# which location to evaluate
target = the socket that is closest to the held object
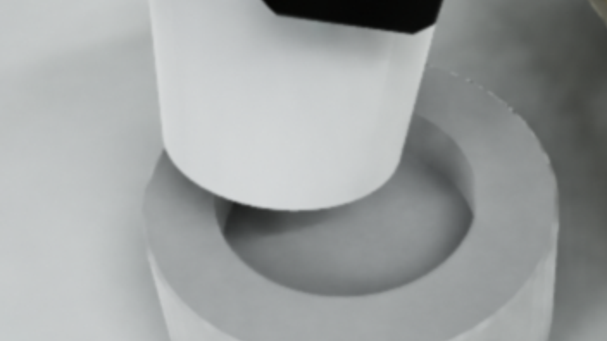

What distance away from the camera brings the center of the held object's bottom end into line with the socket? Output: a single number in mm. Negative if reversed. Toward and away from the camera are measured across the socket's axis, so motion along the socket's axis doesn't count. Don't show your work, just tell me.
-7.3
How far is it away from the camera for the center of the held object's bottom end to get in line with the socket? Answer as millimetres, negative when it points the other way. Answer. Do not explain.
-7.3
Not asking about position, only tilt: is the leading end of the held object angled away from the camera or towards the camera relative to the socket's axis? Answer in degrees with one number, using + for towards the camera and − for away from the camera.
10.7
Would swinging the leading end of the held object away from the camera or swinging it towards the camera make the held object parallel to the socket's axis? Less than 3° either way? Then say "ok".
Away
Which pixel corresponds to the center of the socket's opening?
[342, 191]
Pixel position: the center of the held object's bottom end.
[280, 137]
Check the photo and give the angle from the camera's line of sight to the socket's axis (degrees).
41.5°
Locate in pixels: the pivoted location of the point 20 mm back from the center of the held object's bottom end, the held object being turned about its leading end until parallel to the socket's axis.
[266, 42]
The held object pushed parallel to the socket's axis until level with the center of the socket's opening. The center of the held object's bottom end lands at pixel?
[284, 162]
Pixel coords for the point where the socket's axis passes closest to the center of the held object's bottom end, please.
[340, 166]
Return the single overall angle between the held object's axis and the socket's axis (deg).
14.9°
